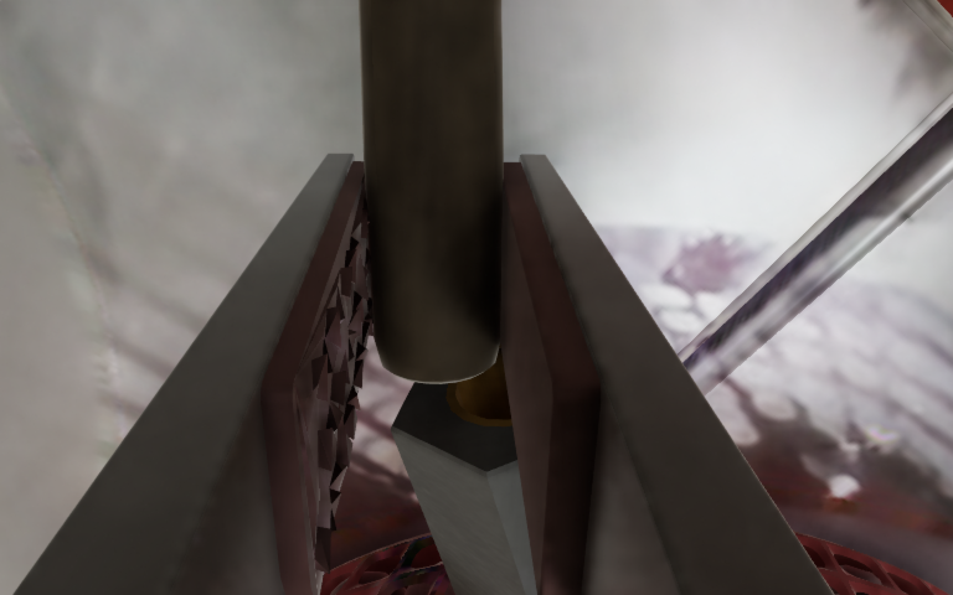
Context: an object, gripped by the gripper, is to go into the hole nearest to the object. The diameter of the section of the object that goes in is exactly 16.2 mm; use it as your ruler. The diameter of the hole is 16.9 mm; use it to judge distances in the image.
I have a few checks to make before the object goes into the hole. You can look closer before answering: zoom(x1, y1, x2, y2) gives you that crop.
zoom(160, 20, 730, 590)
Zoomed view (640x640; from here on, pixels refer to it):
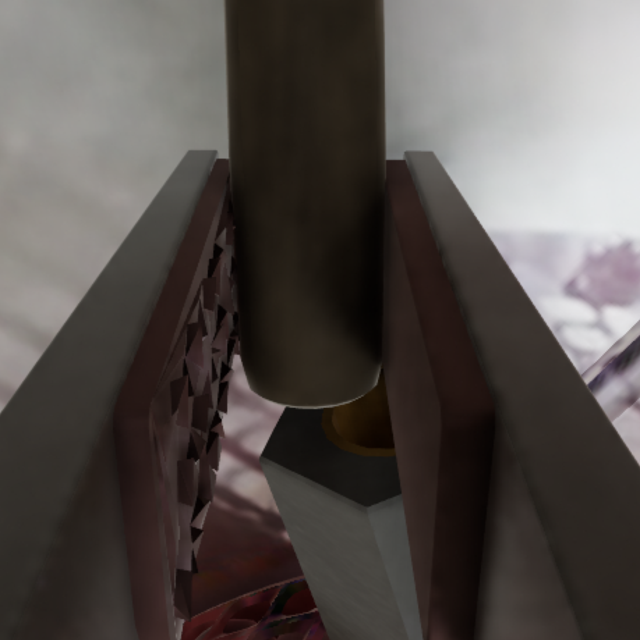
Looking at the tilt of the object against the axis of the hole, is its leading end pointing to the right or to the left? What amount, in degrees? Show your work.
Leading end at (313, 388)
30 mm back along its center line: (307, 115)
If it were straight, that would be at (227, 136)
The difference has a component of 81.5 px to the right
At about 10.04 px/mm, that's 81.5 / 10.04 = 8.1 mm
Its rear end leans asin(8.1 / 30) = 16° that way, so its leading end points to the left
Answer: 16° left
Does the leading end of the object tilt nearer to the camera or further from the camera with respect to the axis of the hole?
nearer
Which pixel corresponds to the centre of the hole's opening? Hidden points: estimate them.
(401, 401)
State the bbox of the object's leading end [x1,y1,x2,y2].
[247, 366, 378, 413]
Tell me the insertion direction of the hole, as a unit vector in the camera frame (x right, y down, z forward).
[0.25, 0.85, 0.46]
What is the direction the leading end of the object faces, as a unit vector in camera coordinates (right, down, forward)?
[0.01, 0.96, 0.27]
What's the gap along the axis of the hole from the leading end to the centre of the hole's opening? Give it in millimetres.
5.8 mm
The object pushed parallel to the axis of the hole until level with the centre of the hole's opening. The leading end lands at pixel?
(327, 428)
